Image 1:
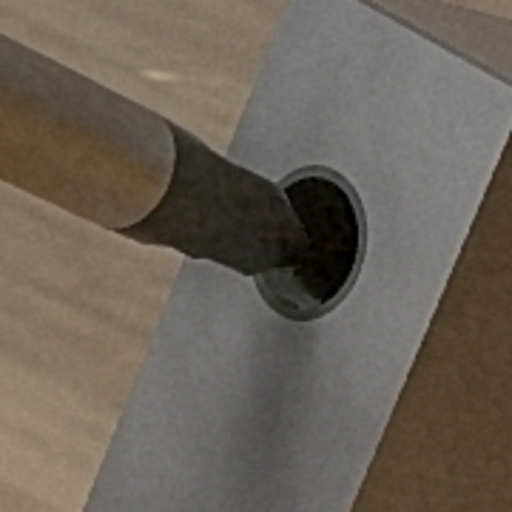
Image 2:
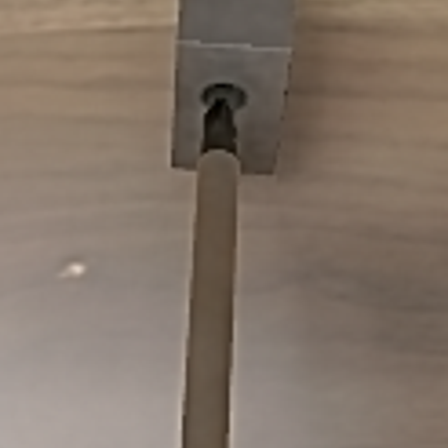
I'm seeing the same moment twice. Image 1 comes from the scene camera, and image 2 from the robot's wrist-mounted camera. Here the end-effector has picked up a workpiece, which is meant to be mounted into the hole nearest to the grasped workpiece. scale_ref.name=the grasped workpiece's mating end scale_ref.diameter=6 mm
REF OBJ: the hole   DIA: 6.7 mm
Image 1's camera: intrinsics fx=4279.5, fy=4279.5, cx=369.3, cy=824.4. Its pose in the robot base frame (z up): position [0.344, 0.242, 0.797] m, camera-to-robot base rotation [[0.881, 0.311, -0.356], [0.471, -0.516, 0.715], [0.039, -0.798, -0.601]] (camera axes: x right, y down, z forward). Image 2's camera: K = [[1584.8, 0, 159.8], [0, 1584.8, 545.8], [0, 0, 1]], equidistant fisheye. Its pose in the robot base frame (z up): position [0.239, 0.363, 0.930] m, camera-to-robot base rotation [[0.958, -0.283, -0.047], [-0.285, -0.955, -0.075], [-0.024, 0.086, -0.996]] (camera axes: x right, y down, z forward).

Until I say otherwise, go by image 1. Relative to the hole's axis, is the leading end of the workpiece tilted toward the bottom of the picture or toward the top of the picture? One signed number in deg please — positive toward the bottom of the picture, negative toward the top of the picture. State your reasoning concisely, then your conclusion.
Leading end at (297, 251)
10 mm back along its center line: (175, 193)
If it were straight, that would be at (160, 225)
The difference has a component of 34.3 px toward the top of the picture
At about 21.0 px/mm, that's 34.3 / 21.0 = 1.6 mm
Its rear end leans asin(1.6 / 10) = 9° that way, so its leading end points toward the bottom of the picture
So: 9
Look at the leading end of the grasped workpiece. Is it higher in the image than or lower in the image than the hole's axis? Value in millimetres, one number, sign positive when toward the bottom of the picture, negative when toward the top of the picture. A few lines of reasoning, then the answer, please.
Leading end at (297, 251), hole at (307, 243)
Gap along the axis ≈ 0.2 mm
Pushed straight in, it lands at (300, 252)
Its miss has a component of 9.9 px toward the bottom of the picture
Scale that way ≈ 20.22 px/mm
Offset = 9.9 / 20.22 = 0.5 mm
So: 0.5
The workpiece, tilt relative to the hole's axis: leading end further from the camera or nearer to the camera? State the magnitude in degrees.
Further, 3°
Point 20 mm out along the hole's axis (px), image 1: (23, 188)
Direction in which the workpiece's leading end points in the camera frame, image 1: [0.57, 0.17, 0.80]
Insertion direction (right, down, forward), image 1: [0.65, 0.02, 0.76]
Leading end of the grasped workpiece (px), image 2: (221, 100)
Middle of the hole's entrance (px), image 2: (223, 97)
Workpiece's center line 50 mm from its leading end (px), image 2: (208, 356)
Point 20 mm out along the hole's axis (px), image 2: (217, 205)
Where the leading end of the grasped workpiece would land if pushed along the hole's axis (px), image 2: (221, 99)
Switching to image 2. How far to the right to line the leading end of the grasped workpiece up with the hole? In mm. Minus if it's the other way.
0.2
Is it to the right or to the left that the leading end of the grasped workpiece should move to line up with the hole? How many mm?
Right, 0.2 mm
